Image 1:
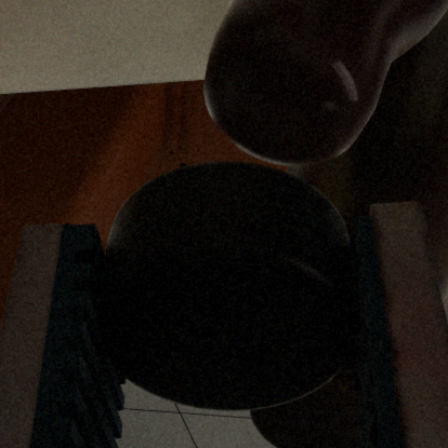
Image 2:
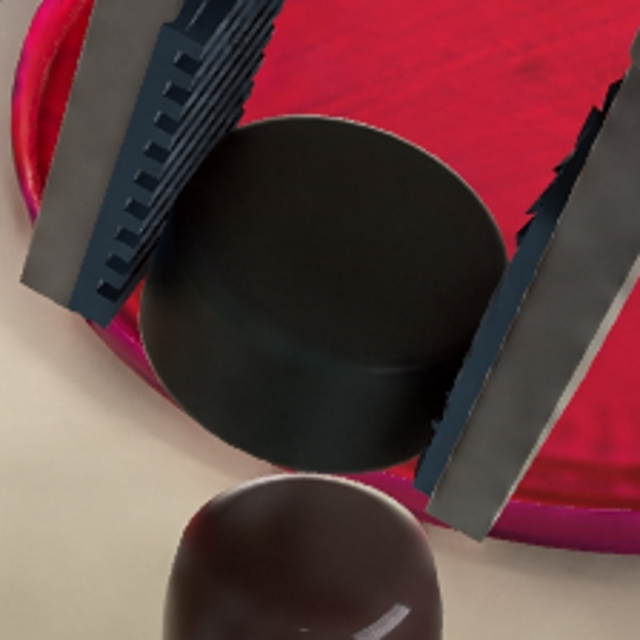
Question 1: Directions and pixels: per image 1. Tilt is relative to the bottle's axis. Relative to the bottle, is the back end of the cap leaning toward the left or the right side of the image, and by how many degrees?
Toward the right side, 13 degrees

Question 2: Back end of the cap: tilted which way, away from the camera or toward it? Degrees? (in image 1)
Toward the camera, 4°

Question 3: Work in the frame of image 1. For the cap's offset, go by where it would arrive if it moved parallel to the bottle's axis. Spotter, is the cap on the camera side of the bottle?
No

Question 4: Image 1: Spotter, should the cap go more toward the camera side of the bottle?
Yes

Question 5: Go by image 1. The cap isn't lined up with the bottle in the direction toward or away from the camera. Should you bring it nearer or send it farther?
Nearer
